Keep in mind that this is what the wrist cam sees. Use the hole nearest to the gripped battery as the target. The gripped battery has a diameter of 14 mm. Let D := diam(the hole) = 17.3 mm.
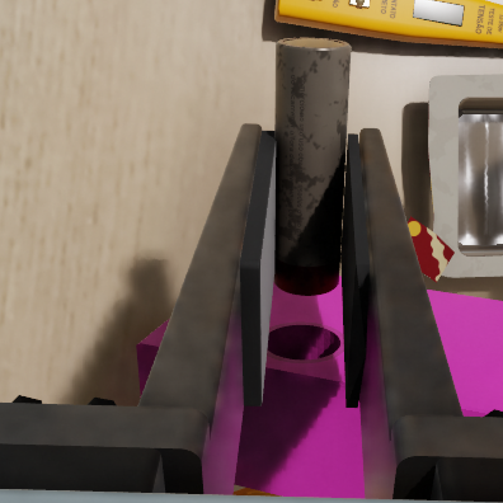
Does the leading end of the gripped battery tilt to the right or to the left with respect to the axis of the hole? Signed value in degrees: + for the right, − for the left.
-0.6
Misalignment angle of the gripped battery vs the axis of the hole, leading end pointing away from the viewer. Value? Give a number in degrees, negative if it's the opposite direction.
1.5
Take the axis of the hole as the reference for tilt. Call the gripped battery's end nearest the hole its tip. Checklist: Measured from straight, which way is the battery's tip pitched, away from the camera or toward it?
The tip is pitched 1.5° away from the camera.
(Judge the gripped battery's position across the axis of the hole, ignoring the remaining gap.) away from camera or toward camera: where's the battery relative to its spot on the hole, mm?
toward camera, 2.0 mm
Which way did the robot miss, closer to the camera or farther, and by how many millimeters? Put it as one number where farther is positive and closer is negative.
-2.0 mm
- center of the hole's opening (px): (302, 341)
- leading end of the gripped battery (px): (306, 287)
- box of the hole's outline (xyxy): [263, 324, 340, 359]
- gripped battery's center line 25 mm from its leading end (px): (309, 174)
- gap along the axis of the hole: 14.0 mm
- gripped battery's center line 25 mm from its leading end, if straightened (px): (308, 173)
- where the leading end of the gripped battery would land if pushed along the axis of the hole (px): (304, 345)
